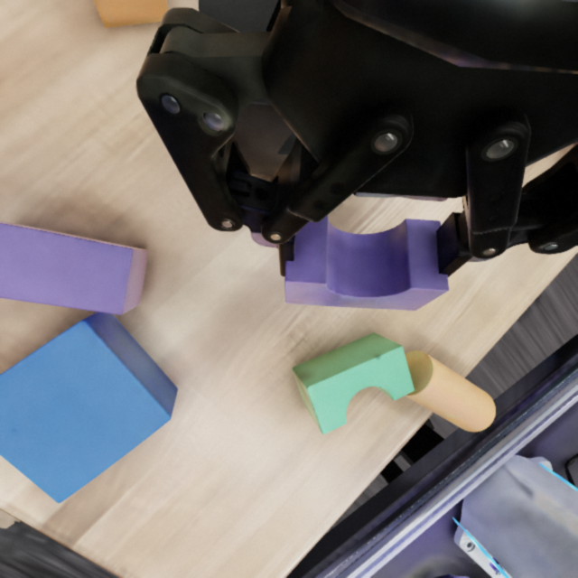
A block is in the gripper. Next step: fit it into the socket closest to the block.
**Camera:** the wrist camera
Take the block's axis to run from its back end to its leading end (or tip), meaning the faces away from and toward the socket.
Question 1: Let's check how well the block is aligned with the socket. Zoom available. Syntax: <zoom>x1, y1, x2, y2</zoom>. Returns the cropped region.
<zoom>220, 90, 550, 420</zoom>
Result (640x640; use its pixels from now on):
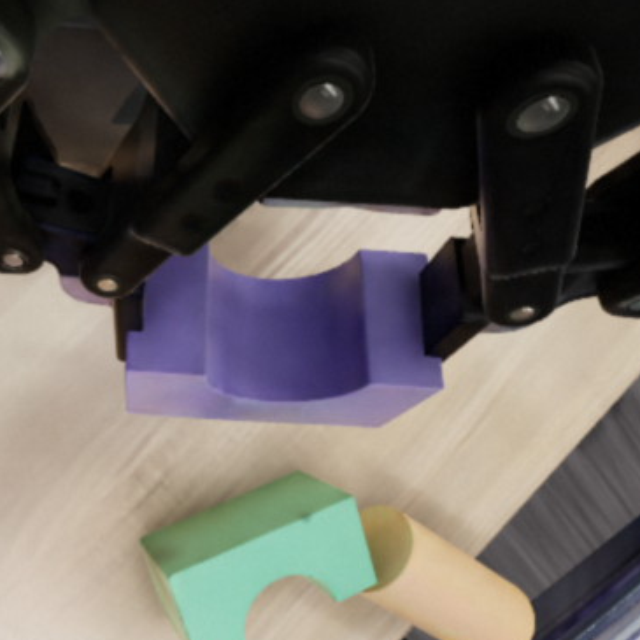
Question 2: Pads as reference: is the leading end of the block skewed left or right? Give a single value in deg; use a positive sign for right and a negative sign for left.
-1
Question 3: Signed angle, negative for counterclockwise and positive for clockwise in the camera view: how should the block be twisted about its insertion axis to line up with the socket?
15°
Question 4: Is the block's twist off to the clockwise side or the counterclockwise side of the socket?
counterclockwise
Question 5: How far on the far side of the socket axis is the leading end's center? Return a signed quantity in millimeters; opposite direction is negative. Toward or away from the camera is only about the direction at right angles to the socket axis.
3.7
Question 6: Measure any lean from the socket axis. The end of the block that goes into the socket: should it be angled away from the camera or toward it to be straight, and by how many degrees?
Toward the camera, 26°
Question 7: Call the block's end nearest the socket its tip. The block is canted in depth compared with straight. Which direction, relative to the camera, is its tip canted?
Away from the camera
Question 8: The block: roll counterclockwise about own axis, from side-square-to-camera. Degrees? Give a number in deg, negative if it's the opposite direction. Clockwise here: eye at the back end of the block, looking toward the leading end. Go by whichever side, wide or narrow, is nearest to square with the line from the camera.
-12
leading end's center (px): [263, 280]
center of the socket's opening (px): [264, 106]
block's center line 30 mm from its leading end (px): [264, 378]
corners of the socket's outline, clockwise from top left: [148, 65], [440, 87], [343, 135], [109, 123]
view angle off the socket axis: 72°
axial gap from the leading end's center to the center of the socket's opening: 46.2 mm
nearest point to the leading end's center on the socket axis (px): [264, 279]
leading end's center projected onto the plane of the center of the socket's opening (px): [262, 111]
